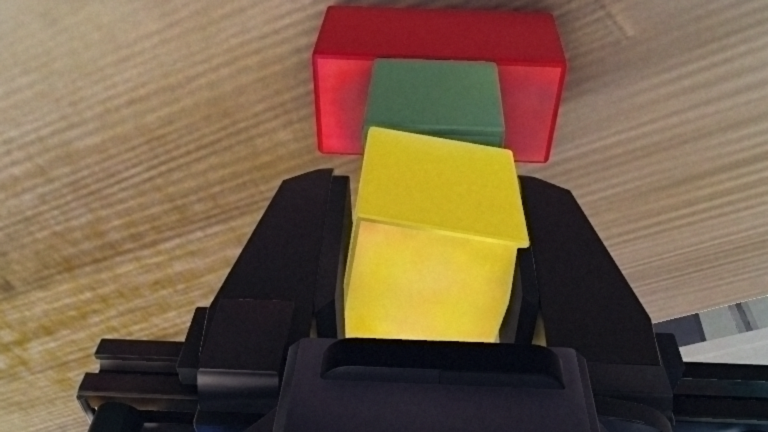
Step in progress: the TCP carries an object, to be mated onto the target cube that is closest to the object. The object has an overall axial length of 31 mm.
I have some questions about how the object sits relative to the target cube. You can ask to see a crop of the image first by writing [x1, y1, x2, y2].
[270, 40, 570, 340]
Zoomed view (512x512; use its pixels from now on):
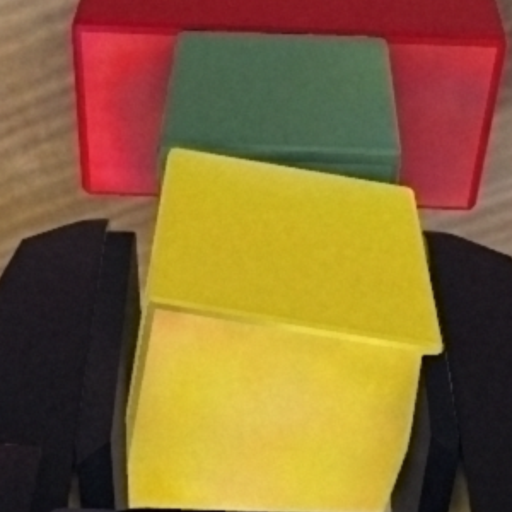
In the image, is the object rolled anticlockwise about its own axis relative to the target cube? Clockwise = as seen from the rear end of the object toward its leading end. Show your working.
Across its leading end, its midline runs from [152, 247] to [383, 285]
Matched to the target cube, that would run from [151, 262] to [386, 270]
So it's rolled about 9° clockwise
Answer: no
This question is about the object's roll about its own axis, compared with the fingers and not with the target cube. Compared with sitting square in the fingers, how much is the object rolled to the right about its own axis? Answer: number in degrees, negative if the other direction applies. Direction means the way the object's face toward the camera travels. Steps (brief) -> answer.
Across its leading end, its midline runs from [152, 247] to [383, 285]
Square in the fingers, that would run from [151, 263] to [386, 270]
So it's rolled about 9° to the right
Answer: 9
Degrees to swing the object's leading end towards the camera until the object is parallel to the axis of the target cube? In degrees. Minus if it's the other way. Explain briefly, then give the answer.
If it were straight, the object would be seen about 38° from end-on
It's seen about 34° from end-on
Its rear end leans 38 - 34 = 4° nearer to the camera, so its leading end points further from the camera
Answer: 4
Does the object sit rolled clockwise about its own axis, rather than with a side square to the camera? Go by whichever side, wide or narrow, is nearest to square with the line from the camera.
yes
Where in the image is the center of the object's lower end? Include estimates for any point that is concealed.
[268, 266]
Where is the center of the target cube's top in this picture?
[273, 249]
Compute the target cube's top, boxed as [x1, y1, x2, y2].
[155, 145, 403, 341]
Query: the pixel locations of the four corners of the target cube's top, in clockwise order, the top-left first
[155, 145], [403, 154], [378, 341], [160, 332]
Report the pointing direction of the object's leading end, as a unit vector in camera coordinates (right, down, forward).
[0.06, -0.58, 0.81]
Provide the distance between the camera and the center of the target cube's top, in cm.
14.6 cm
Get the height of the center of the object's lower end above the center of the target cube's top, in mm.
4.2 mm
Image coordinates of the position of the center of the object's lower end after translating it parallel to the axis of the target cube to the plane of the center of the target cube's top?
[269, 246]
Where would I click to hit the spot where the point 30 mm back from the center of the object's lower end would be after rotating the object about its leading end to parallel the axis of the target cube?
[262, 447]
